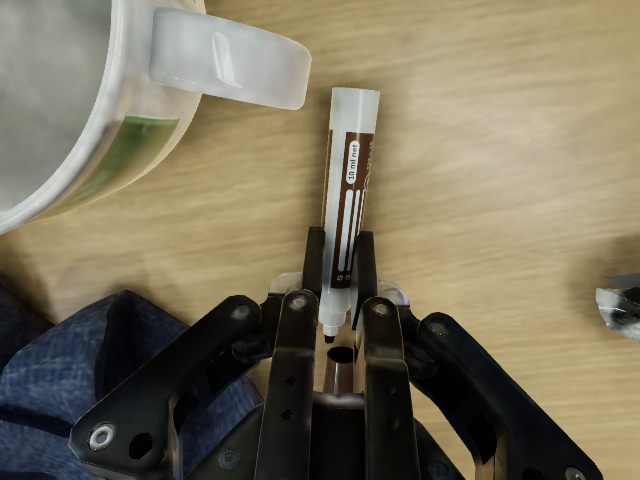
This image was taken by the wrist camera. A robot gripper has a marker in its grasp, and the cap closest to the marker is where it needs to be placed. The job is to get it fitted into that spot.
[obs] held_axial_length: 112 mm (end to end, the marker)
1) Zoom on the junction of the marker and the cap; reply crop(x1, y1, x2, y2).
crop(270, 280, 370, 380)
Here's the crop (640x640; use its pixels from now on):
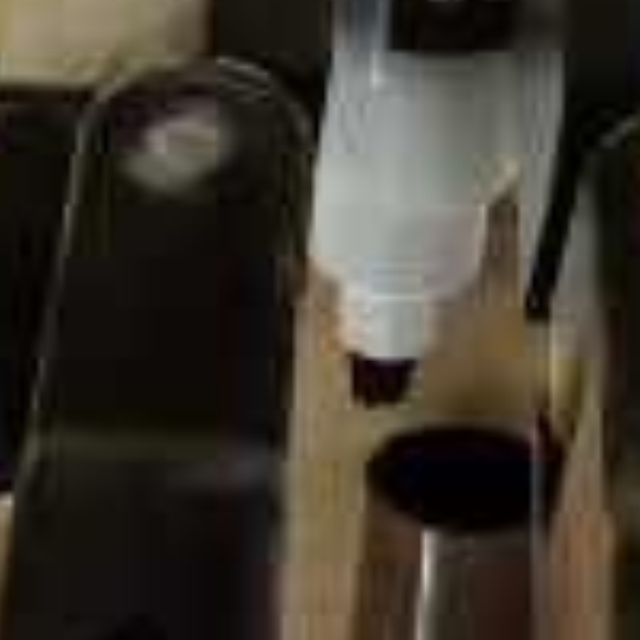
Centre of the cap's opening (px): (465, 476)
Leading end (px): (381, 411)
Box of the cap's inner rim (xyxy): [371, 426, 560, 529]
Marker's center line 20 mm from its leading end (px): (407, 168)
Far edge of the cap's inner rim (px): (466, 425)
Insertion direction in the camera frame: [-0.03, 0.96, 0.27]
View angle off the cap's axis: 58.2°
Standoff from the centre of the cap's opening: 4.8 mm
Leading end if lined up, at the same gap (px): (468, 418)
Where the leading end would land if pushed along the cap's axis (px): (378, 468)
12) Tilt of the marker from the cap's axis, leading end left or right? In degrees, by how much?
3.3° left
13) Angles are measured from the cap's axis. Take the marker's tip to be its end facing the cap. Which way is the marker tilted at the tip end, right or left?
Left
